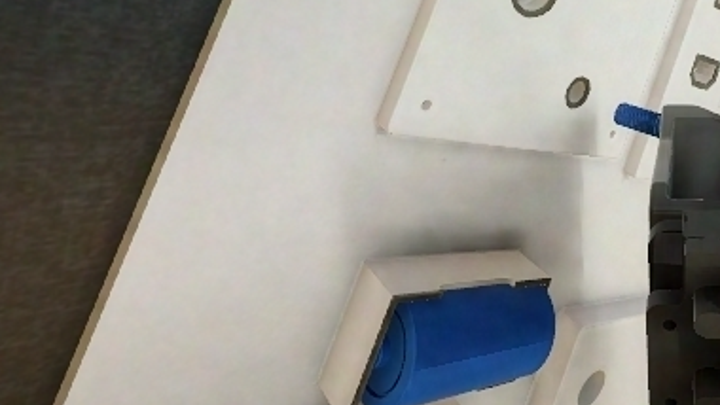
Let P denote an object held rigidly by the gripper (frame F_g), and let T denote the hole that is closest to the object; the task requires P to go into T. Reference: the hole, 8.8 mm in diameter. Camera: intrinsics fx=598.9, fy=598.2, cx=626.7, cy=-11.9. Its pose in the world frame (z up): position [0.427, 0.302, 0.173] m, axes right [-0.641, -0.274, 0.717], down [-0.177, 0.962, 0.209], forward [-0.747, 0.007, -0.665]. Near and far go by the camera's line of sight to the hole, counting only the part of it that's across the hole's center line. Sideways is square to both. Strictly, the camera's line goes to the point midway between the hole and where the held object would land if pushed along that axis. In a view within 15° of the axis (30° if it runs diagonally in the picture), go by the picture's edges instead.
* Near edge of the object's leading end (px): [615, 110]
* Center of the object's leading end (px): [620, 113]
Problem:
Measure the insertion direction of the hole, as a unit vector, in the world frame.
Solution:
[0.00, 0.00, -1.00]
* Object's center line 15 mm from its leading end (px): [656, 124]
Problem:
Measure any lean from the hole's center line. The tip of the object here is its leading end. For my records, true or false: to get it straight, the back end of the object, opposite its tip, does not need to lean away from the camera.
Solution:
True
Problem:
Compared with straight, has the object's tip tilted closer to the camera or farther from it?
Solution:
Closer to the camera.
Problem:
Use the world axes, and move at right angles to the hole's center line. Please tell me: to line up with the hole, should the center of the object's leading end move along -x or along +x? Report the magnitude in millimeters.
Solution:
+x, 0.1 mm
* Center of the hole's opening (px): [577, 92]
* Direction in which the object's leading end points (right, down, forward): [-0.84, -0.16, 0.52]
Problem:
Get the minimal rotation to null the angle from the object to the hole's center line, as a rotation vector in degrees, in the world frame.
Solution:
[-5, 10, 0]
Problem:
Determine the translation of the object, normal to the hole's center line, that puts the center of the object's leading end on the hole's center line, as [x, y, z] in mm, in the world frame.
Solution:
[0.1, 0.0, 0.0]
